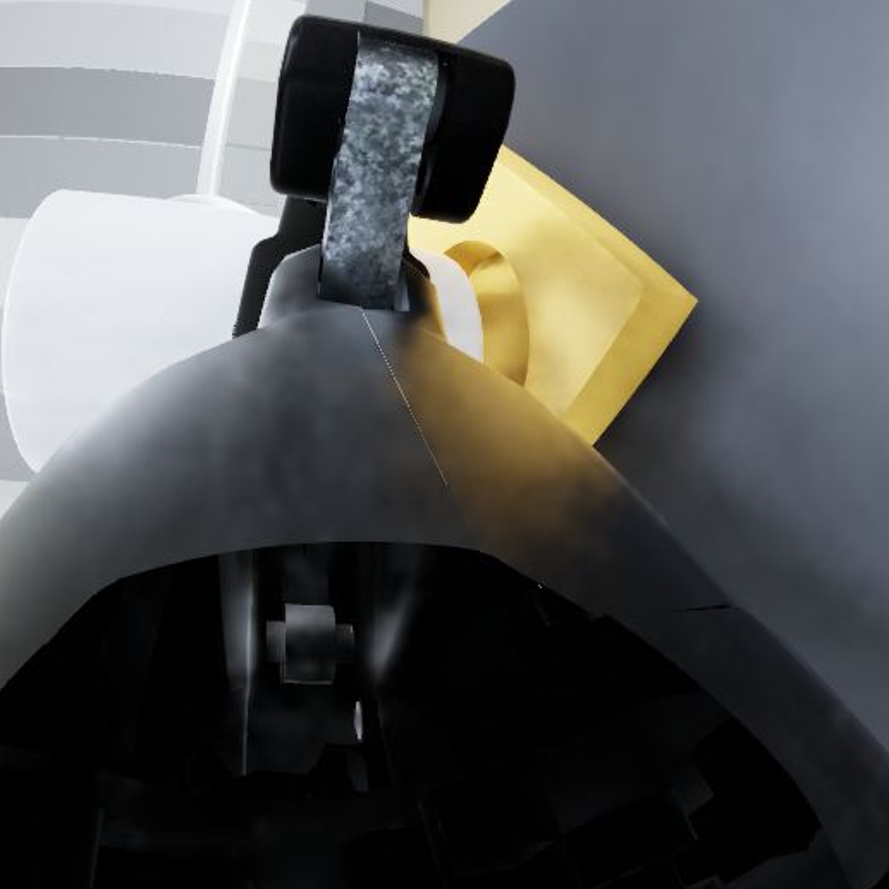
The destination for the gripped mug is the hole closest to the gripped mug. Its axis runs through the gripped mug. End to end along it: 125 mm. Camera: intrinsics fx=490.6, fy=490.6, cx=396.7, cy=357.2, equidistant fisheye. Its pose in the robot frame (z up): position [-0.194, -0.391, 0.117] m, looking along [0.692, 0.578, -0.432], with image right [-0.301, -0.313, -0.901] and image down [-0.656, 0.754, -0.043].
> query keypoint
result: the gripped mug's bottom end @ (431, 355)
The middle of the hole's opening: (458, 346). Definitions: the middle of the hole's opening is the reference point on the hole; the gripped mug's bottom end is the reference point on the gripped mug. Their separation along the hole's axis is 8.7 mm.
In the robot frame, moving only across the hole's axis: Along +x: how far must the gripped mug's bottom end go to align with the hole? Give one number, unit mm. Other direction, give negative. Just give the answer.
-0.6
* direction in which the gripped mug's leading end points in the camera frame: [0.92, 0.05, 0.38]
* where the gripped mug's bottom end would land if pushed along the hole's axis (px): (452, 356)

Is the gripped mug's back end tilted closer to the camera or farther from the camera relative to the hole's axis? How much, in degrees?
farther, 3.4°

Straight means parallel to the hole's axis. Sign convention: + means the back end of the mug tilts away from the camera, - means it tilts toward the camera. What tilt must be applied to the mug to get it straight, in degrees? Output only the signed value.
-3.4

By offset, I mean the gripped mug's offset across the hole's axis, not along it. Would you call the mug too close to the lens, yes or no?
No

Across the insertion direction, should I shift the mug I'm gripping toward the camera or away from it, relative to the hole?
I should shift it toward the camera.
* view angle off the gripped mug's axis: 63.8°

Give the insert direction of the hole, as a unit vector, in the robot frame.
[0.00, 0.00, -1.00]
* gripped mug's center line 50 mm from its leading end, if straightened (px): (289, 347)

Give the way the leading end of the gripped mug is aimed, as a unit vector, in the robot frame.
[-0.05, -0.03, -1.00]
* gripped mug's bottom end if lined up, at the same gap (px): (437, 345)
